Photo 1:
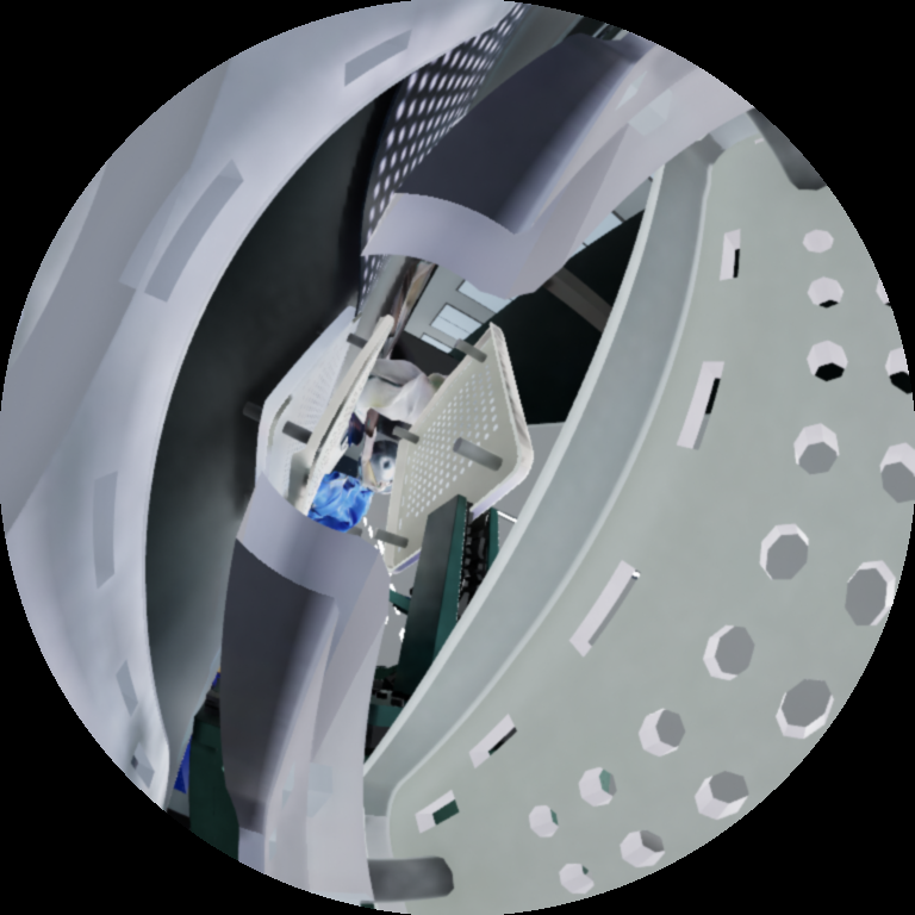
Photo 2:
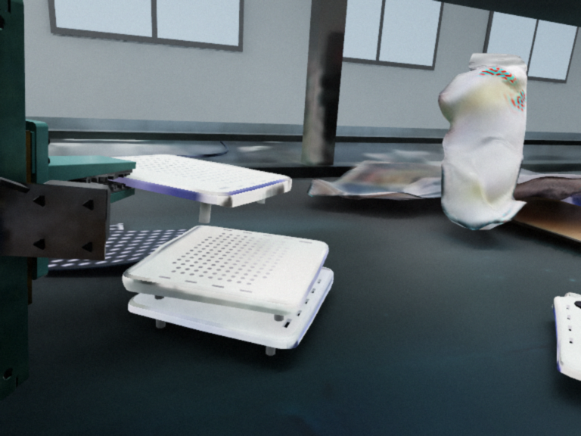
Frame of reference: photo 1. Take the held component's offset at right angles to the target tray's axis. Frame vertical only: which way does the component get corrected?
Toward the bottom

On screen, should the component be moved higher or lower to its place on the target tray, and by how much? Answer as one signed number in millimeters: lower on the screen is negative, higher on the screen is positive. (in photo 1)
-17.1 mm

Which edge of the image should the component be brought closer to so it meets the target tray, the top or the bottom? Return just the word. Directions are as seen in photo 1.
bottom

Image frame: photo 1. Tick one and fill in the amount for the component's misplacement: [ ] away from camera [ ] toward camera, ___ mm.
Toward camera, 33.0 mm

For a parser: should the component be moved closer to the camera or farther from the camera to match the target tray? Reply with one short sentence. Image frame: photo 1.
It should be moved farther from the camera.

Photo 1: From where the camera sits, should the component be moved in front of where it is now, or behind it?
behind

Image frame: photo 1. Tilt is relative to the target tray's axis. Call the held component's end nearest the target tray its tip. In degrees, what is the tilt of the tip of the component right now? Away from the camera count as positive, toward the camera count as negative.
-5°

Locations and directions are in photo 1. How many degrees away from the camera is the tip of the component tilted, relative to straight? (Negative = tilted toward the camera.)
-5°
